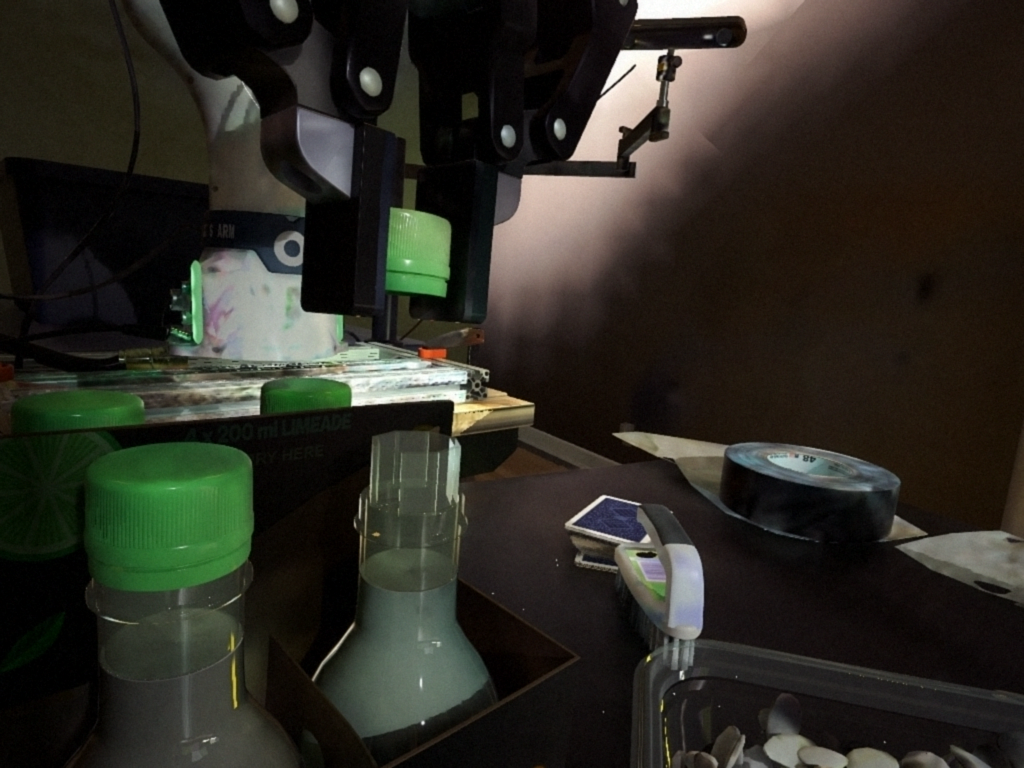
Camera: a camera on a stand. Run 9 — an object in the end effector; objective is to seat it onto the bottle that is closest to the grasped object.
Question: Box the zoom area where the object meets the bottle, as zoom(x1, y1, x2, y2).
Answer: zoom(150, 140, 520, 510)
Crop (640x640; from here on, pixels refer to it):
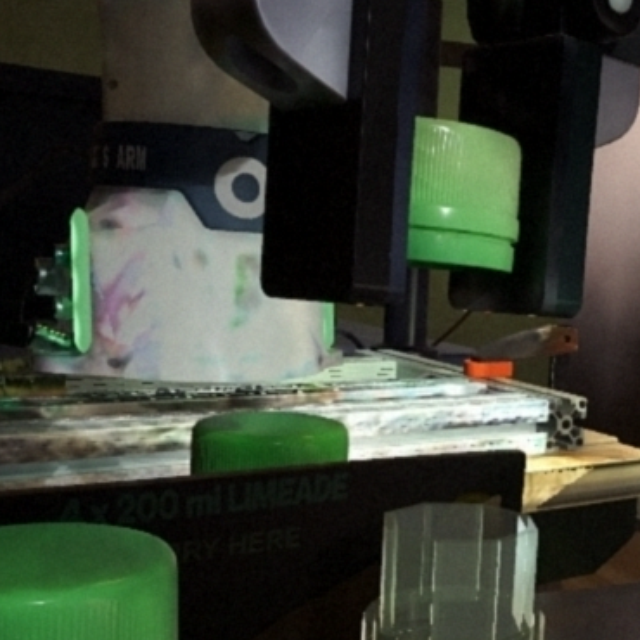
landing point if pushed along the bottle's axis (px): (408, 497)
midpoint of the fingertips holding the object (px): (427, 307)
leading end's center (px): (419, 264)
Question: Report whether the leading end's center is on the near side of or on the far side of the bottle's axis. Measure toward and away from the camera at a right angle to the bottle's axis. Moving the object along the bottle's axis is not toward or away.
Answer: far side
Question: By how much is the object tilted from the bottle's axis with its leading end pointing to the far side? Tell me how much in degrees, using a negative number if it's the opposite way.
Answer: -4.5
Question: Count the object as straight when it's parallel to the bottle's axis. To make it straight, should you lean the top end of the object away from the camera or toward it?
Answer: toward
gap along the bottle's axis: 32.6 mm
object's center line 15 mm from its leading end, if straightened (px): (425, 151)
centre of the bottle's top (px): (460, 521)
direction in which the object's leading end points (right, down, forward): [-0.08, 0.99, 0.09]
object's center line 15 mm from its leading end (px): (426, 152)
